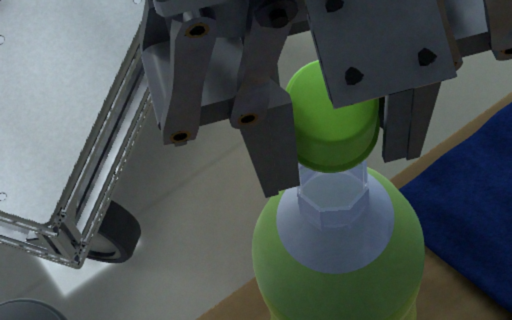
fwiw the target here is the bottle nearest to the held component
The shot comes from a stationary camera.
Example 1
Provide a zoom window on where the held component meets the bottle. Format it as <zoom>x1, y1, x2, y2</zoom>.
<zoom>230, 50, 450, 270</zoom>
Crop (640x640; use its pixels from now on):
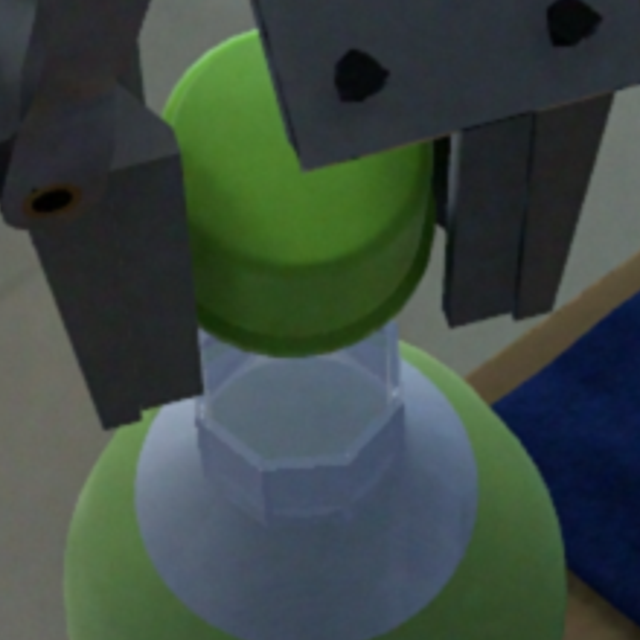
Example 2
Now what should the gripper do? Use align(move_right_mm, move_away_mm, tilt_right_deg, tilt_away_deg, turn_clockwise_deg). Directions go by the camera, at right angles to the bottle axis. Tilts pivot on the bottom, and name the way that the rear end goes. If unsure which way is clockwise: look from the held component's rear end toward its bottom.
align(-0.6, -7.6, -3, 6, 0)
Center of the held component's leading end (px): [289, 221]
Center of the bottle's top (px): [296, 370]
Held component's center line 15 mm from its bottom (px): [293, 172]
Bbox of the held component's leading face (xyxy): [146, 89, 434, 357]
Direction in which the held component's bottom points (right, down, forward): [0.04, 0.33, 0.94]
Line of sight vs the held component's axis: 21.1°
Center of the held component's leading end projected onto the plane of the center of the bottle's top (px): [296, 313]
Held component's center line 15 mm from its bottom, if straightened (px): [285, 159]
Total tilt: 6.9°
